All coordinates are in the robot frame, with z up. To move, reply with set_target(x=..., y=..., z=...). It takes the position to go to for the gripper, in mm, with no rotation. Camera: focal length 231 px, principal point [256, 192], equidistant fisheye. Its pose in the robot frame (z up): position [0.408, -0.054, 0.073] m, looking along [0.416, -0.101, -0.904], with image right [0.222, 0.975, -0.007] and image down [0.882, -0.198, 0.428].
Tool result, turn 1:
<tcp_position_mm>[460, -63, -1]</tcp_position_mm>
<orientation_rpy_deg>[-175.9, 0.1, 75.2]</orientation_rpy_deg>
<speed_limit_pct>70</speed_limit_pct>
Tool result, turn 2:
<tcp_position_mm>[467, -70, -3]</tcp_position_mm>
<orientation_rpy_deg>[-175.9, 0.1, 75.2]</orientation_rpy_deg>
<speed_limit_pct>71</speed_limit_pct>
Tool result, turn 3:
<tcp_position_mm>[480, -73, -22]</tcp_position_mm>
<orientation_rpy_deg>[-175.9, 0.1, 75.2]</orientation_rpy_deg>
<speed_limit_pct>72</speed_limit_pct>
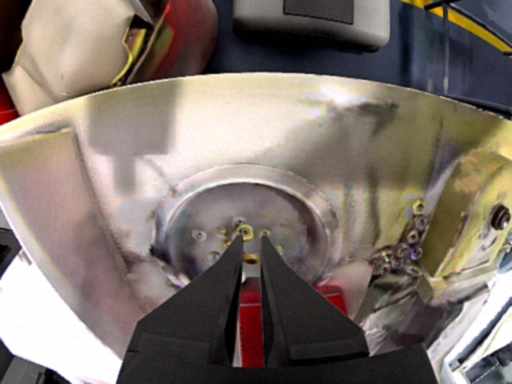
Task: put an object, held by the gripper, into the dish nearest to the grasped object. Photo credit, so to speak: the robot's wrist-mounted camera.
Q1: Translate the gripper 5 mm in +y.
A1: set_target(x=480, y=-68, z=-22)
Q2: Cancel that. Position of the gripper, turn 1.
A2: [460, -63, -1]
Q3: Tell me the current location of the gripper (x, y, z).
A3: [480, -73, -22]
